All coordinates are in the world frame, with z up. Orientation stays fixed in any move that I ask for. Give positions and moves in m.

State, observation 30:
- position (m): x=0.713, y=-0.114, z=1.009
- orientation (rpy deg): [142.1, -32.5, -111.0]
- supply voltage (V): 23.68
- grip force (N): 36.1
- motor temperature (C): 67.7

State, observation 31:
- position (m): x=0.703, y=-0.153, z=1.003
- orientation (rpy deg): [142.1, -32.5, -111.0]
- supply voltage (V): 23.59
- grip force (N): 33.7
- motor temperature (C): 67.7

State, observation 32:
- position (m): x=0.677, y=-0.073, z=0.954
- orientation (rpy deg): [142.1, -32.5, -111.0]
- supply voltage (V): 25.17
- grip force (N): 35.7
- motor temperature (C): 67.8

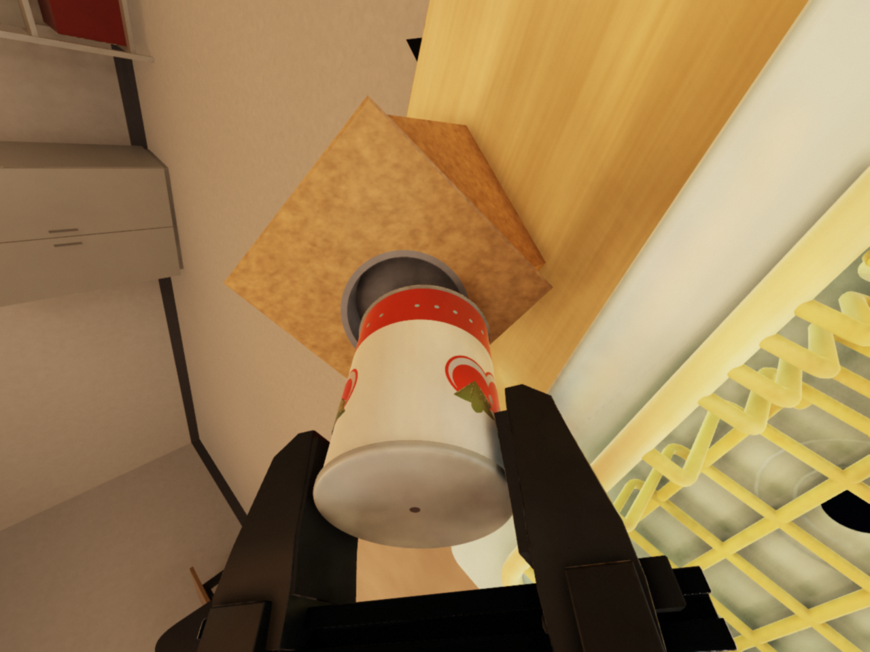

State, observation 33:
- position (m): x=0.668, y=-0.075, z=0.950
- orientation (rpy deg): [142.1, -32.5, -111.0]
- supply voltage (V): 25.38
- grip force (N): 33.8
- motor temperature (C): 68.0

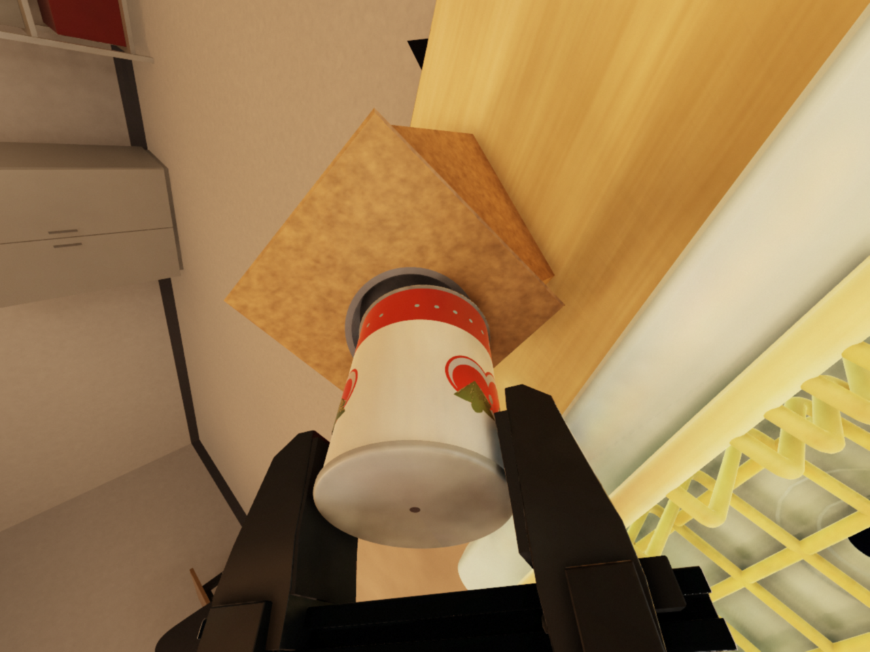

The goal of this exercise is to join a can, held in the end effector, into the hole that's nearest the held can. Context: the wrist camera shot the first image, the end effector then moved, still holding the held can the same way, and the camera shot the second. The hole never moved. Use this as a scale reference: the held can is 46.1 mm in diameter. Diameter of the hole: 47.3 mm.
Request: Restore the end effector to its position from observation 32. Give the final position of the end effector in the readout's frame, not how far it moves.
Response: x=0.677, y=-0.073, z=0.954

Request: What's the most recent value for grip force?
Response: 33.8 N
